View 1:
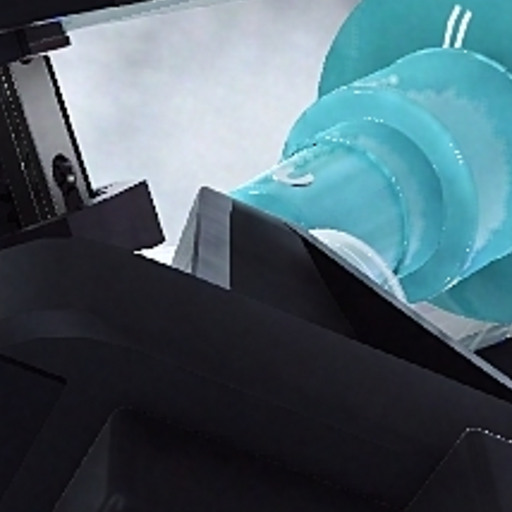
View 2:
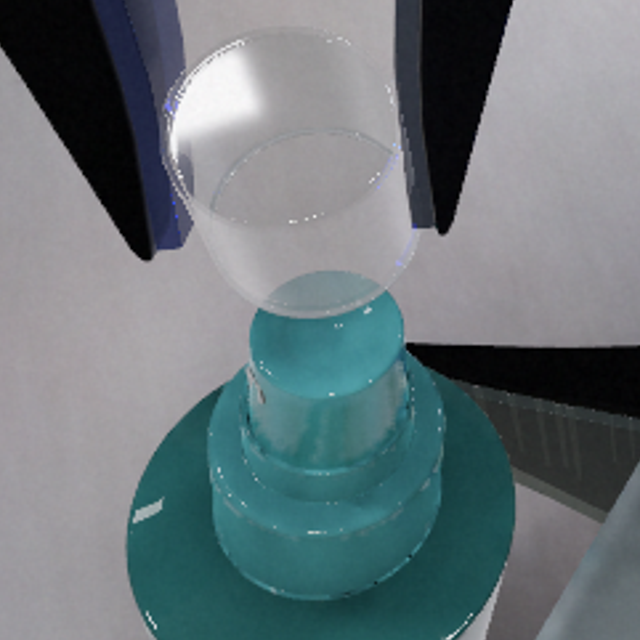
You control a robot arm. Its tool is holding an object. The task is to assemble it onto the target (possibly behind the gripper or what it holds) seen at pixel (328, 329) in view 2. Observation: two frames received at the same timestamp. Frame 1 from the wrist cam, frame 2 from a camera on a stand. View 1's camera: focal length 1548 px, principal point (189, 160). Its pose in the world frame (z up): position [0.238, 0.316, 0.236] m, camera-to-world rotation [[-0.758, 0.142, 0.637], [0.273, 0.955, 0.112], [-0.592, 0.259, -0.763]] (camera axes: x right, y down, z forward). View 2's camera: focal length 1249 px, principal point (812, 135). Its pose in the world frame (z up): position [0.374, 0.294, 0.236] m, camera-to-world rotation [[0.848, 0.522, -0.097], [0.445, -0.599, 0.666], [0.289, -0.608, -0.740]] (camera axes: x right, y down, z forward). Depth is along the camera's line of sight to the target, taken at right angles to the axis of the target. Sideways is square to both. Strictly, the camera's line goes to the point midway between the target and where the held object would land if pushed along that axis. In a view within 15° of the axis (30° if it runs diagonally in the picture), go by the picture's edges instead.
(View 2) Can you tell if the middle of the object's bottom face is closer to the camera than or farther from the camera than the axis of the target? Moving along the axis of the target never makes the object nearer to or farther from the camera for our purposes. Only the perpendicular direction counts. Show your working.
View 2: leading end at (317, 220), target at (328, 329)
View 1: leading end at (326, 337), target at (257, 259)
Let g be the gap along the axis, d the offset away from view 2's camera, and s the offset to the right in view 2
s ≈ -1.0 mm
In view 2 it looks 11.1 mm out along the axis: 0.49 g + 0.87 d + 0.01 s = 11.1
In view 1 it looks -2.2 mm out along the axis: 0.64 g - 0.32 d + 0.7 s = -2.2
Solving: g = 3.2 mm, d = 11.0 mm
Answer: farther

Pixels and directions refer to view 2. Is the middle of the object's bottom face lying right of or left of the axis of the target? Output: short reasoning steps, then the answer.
Leading end at (317, 220), target at (328, 329)
Gap along the axis ≈ 3.1 mm
Pushed straight on, it lands at (317, 237)
Its miss has a component of 10.5 px left
Scale that way ≈ 10.56 px/mm
Offset = 10.5 / 10.56 = 1.0 mm
Answer: left

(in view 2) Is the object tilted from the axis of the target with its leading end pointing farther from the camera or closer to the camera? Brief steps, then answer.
Leading end at (317, 220)
20 mm back along its center line: (290, 145)
If it were straight, that would be at (316, 97)
The difference has a component of 43.2 px closer to the camera
At about 8.83 px/mm, that's 43.2 / 8.83 = 4.9 mm
Its tail end leans asin(4.9 / 20) = 14° that way, so its leading end points farther from the camera
Answer: farther
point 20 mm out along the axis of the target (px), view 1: (132, 328)
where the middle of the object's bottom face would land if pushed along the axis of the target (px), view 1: (344, 326)

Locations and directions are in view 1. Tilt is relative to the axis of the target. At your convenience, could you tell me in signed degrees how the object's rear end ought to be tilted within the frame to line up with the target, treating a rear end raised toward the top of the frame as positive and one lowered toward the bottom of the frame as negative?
-15°

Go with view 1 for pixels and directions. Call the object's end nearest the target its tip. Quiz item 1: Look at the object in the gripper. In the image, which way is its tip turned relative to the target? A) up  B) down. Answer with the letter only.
B
